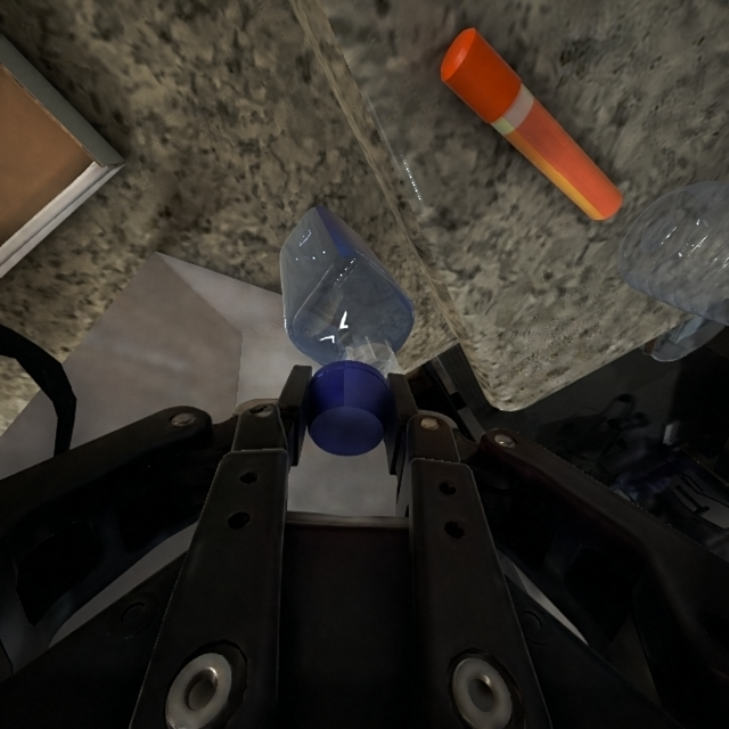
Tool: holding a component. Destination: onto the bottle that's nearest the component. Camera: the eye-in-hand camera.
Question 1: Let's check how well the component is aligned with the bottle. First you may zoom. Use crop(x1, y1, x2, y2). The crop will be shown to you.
crop(240, 260, 480, 500)
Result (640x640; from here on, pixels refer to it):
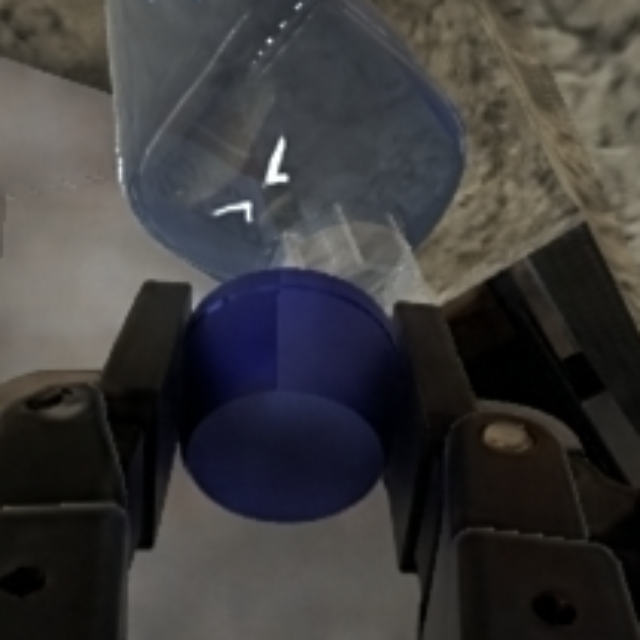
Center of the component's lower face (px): (290, 350)
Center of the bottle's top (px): (363, 325)
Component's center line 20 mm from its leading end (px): (285, 453)
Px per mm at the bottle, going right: 6.1

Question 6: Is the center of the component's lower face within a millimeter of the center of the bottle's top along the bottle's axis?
No
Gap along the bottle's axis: 9.0 mm
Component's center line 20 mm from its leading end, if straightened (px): (318, 453)

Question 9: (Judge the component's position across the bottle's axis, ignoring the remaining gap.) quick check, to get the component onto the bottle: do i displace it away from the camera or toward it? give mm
away from the camera, 8.6 mm

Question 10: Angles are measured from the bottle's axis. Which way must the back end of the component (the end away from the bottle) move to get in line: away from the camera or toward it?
Away from the camera

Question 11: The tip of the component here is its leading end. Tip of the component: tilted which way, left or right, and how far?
11.5° to the right

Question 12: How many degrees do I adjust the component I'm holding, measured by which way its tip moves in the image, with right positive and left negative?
-11.5°

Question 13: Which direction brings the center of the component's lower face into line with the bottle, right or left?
Right

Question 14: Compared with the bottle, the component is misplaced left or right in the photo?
Left
